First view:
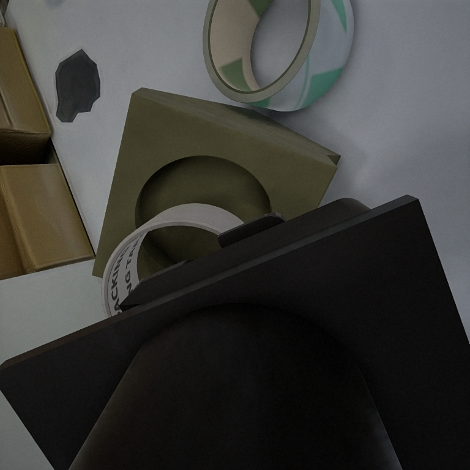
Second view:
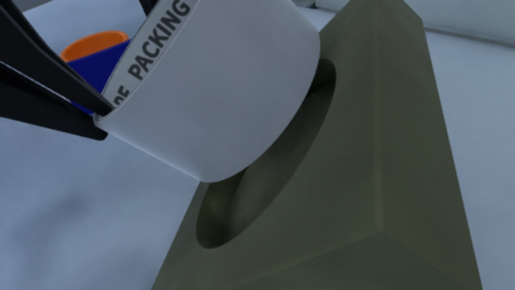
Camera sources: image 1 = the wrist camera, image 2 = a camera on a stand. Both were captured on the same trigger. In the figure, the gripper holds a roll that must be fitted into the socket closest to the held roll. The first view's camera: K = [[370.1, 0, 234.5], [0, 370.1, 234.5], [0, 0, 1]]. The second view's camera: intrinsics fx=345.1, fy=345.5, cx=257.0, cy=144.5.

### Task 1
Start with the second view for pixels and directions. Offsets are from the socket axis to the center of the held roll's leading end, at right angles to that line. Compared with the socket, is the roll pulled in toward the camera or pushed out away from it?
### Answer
Pushed out
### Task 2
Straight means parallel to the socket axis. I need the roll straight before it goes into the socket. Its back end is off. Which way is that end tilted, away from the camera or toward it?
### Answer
Toward the camera.
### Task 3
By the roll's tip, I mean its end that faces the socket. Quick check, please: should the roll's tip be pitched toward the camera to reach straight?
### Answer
Yes
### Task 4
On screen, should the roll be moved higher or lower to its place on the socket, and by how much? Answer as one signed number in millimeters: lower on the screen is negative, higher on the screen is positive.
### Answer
-14.0 mm
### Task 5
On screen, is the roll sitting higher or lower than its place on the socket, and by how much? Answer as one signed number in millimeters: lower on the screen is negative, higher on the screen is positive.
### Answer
+14.0 mm
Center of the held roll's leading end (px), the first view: x=197, y=269
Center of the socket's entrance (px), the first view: x=204, y=223
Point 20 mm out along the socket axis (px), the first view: x=202, y=238
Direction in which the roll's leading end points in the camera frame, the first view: [0.06, -0.24, 0.97]
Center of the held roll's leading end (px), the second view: x=245, y=96
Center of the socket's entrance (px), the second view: x=257, y=147
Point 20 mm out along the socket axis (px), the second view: x=215, y=118
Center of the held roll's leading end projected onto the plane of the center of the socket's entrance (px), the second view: x=265, y=111
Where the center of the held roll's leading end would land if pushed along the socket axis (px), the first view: x=198, y=260
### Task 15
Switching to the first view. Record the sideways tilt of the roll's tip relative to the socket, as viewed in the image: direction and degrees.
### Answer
Right, 7.0°
